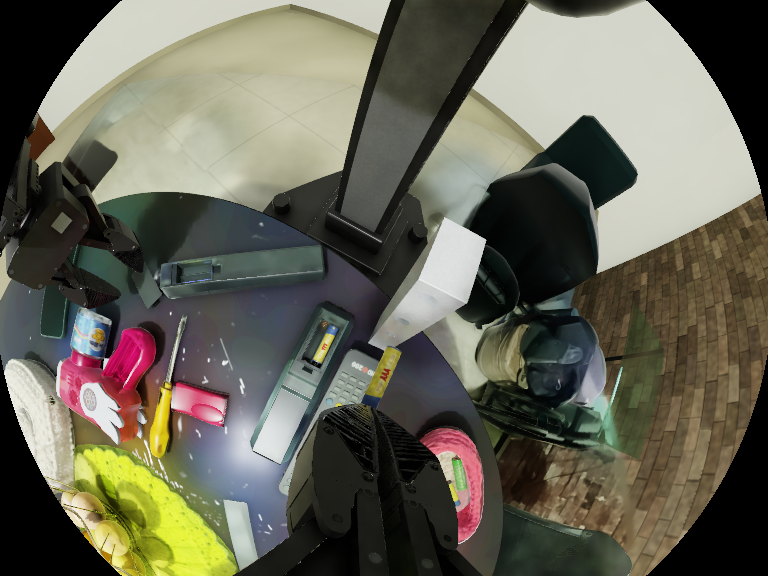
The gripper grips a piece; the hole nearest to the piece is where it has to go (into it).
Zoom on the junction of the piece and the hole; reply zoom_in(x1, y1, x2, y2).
zoom_in(340, 300, 450, 410)
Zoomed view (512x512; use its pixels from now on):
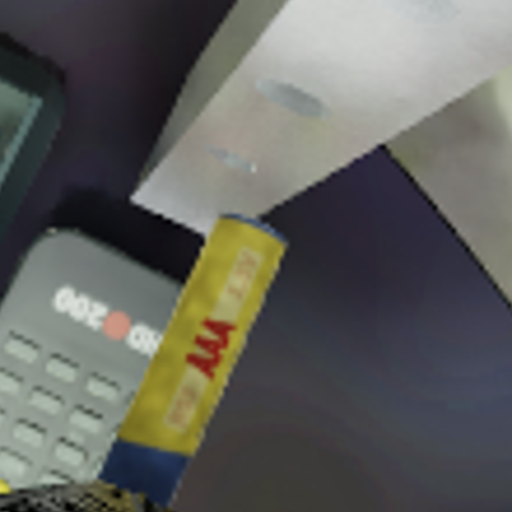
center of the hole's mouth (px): (293, 99)
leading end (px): (254, 226)
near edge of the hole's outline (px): (298, 88)
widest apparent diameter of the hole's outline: 82 px
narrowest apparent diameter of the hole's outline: 23 px
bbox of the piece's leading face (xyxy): [219, 209, 288, 242]
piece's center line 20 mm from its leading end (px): (194, 357)
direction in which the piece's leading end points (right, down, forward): [0.41, -0.83, 0.39]
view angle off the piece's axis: 78°
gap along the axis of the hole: 19 mm
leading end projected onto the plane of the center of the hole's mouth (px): (307, 104)

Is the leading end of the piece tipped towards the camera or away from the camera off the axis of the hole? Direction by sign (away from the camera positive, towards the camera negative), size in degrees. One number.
2

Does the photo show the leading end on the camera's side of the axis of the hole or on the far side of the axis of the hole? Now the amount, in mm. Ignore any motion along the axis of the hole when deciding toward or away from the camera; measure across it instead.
Can't tell exactly from this view: probably between 4 mm to the camera's side and 7 mm to the far side. I'd look again from closer, or from another side.

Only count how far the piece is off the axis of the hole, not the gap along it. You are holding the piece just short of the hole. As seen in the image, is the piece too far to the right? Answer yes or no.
Yes
